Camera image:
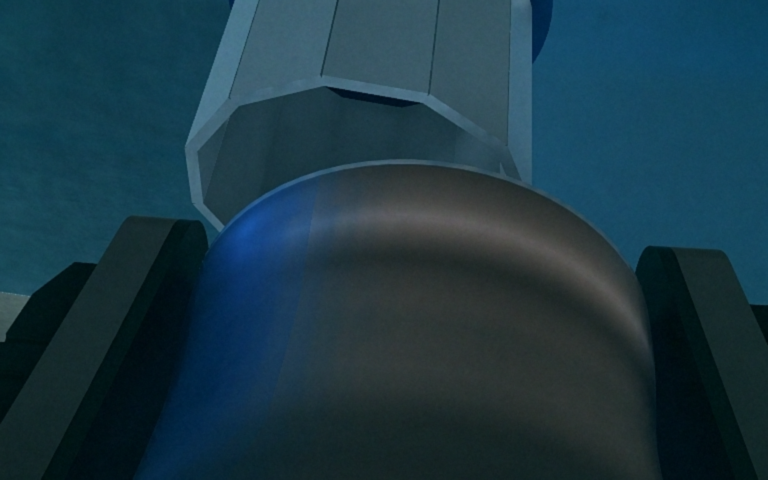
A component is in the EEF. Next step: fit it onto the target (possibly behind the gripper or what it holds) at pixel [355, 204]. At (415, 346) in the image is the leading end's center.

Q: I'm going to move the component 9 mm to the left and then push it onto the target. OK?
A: Not yet. Swing the component's tail end 15 degrees further from the camera, pivoting on its leading end. Then make that move, and push it straight on.
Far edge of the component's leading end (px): (391, 472)
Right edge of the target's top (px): (526, 226)
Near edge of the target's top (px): (363, 77)
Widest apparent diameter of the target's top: 350 px
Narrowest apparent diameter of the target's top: 208 px
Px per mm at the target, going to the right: 8.5
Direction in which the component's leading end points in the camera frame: [0.10, -0.64, 0.76]
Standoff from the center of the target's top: 18 mm
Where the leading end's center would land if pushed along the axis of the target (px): (428, 211)
